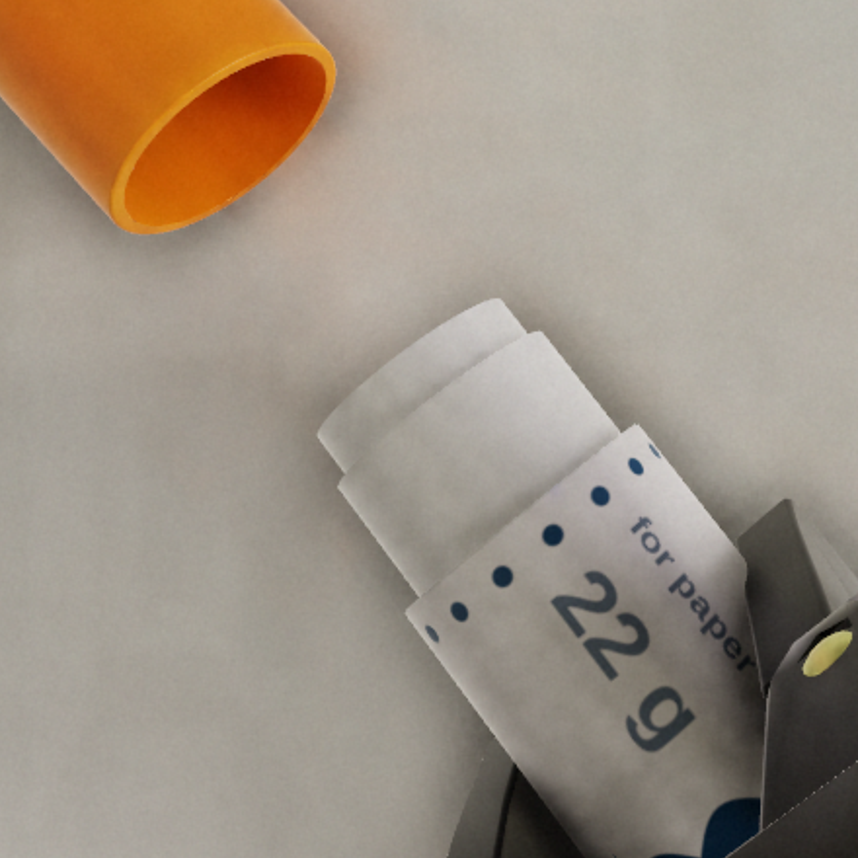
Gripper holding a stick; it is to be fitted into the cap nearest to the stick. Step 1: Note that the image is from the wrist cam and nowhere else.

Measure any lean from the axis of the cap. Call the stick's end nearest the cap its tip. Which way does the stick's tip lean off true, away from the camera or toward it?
Toward
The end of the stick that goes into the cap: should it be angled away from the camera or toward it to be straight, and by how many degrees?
Away from the camera, 2.4°
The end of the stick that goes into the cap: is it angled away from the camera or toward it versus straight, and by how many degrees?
Toward the camera, 2.4°
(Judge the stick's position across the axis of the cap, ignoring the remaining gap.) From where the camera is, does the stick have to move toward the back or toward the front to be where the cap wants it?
back
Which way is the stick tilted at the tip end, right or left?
Right
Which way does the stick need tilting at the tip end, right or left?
Left
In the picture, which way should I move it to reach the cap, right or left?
right
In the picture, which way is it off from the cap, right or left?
left
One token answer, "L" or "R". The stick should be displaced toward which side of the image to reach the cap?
R
